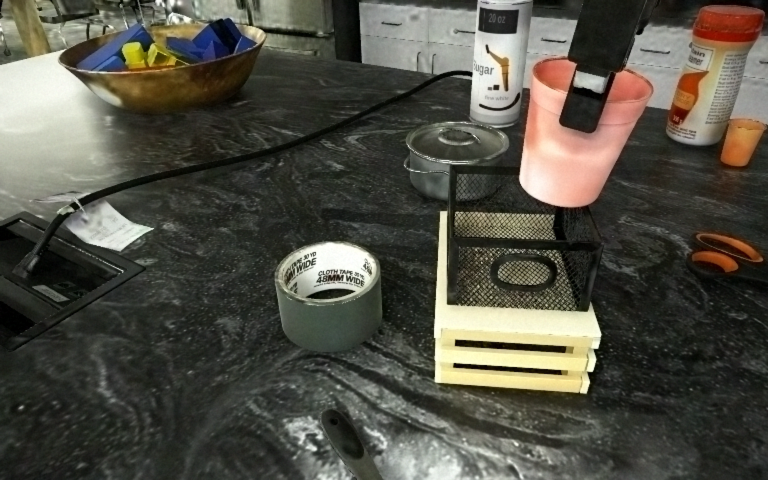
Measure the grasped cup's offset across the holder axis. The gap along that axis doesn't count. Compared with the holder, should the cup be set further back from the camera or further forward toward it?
Further forward
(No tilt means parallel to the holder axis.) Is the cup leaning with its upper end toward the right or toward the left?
Its upper end is leaning toward the right.
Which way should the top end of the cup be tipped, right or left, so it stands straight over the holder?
It should be tipped left.
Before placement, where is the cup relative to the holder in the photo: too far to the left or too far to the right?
It's too far to the right.
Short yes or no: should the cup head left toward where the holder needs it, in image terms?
Yes
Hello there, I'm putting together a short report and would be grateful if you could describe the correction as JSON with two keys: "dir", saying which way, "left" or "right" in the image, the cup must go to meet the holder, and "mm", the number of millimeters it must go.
{"dir": "left", "mm": 27.0}
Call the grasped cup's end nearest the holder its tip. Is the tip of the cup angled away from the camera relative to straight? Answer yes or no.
yes
